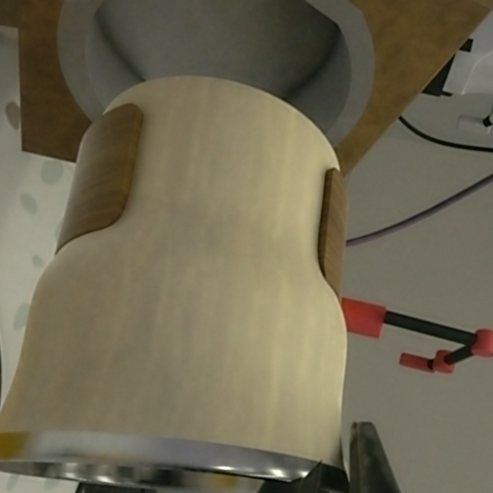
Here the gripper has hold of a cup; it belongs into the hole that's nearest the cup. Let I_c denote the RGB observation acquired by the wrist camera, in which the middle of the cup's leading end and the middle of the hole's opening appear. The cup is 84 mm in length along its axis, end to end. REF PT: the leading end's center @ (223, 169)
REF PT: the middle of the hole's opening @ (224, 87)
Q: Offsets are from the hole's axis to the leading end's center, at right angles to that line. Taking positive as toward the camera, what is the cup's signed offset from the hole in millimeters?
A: -4.9 mm
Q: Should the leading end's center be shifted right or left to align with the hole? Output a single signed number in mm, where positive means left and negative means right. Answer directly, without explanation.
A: -0.8
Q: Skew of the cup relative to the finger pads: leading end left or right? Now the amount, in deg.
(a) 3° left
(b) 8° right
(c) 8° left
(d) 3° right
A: d
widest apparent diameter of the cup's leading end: 247 px
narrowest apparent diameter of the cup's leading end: 152 px
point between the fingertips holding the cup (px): (333, 413)
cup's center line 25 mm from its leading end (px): (210, 250)
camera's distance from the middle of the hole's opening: 16.3 cm
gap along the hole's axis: 23.1 mm
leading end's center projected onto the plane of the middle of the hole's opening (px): (221, 101)
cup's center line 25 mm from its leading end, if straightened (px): (225, 251)
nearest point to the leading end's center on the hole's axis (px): (226, 157)
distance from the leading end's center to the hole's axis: 5.0 mm
